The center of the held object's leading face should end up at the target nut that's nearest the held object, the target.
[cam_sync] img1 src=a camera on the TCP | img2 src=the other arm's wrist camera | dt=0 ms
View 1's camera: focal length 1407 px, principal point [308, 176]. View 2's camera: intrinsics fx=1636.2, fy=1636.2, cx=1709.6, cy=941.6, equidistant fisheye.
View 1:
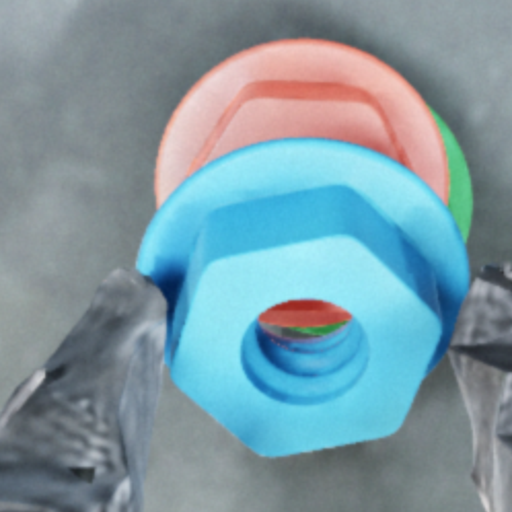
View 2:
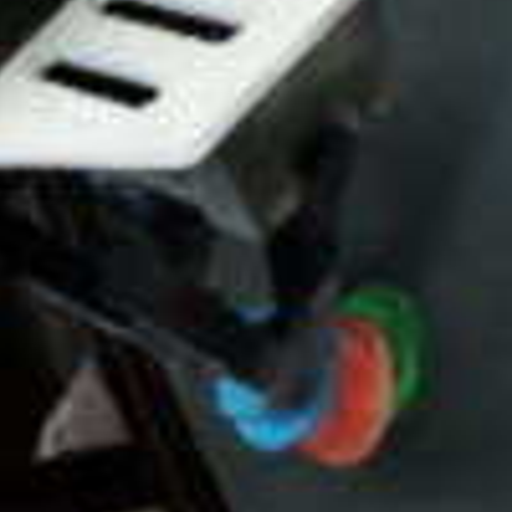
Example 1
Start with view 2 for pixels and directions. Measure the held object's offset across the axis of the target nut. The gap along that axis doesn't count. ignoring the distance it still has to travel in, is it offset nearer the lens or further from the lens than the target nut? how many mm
nearer the lens, 2.3 mm

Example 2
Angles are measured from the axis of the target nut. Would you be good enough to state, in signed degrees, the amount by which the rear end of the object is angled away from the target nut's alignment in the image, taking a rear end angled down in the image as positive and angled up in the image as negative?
-15°

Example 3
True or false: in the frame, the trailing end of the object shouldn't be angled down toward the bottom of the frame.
False

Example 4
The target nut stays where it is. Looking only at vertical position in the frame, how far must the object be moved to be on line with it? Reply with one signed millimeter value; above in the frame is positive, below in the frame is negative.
-5.4 mm

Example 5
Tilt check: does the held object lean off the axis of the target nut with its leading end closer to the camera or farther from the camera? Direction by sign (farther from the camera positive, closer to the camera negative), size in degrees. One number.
5

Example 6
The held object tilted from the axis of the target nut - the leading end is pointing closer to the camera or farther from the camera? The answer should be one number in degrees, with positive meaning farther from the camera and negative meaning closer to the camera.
5
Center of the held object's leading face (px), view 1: [302, 282]
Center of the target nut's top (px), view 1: [304, 207]
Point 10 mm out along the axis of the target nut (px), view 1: [306, 229]
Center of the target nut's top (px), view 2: [308, 394]
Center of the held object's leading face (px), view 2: [288, 372]
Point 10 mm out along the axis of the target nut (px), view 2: [278, 398]
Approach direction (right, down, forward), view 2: [-0.03, -0.34, 0.94]
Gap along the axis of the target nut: 8.7 mm
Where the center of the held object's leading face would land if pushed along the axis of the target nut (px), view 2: [314, 369]
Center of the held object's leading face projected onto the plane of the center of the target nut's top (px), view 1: [301, 259]
